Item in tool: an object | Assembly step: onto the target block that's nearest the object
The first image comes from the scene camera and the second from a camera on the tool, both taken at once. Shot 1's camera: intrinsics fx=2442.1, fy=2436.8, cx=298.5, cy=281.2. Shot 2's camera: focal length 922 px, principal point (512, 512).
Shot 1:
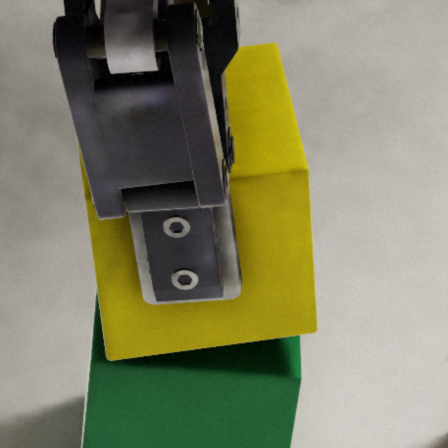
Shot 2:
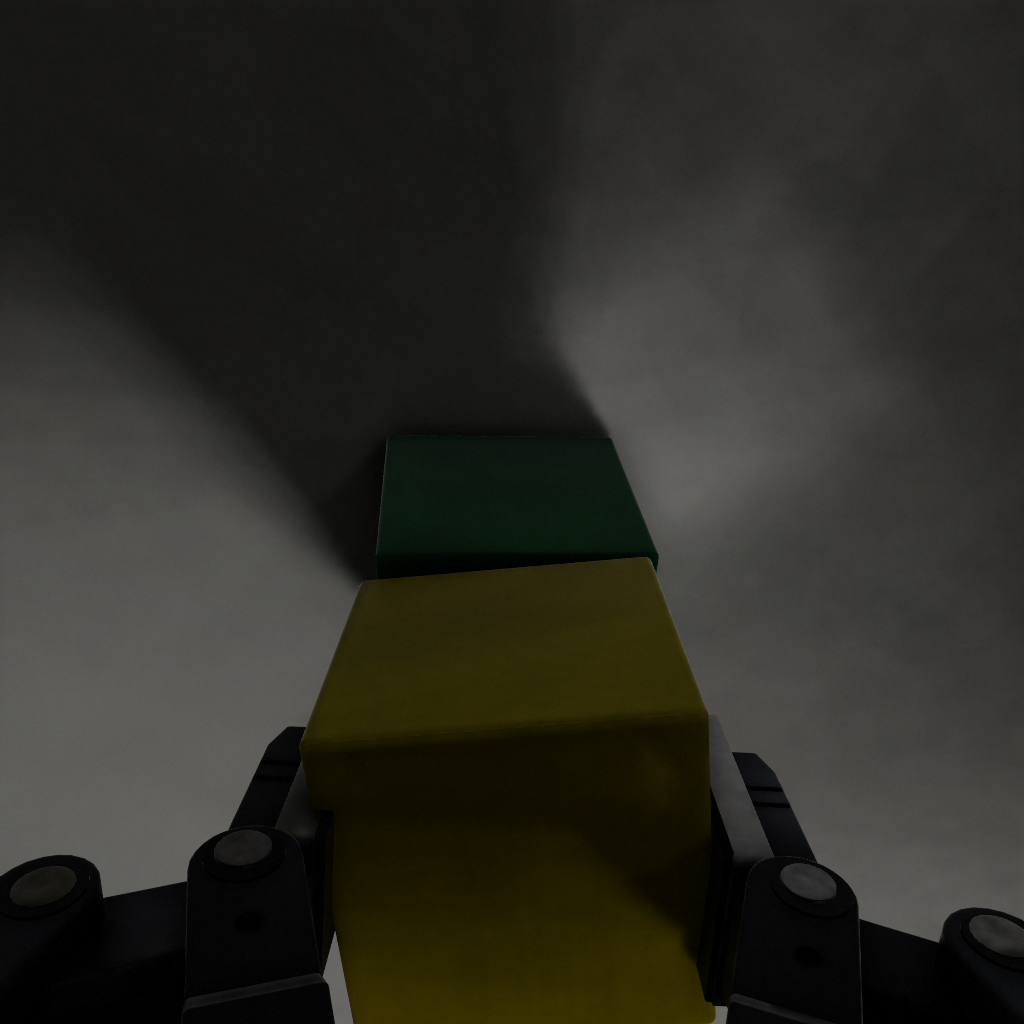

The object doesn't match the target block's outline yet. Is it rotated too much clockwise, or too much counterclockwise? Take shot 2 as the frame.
It's rotated too much counterclockwise.

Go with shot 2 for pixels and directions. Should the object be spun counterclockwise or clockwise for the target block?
Clockwise

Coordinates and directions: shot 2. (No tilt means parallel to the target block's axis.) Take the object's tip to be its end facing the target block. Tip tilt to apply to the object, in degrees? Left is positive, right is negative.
+3°

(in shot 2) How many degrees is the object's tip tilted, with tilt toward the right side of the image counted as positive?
3°

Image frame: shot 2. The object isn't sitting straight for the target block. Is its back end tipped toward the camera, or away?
Toward
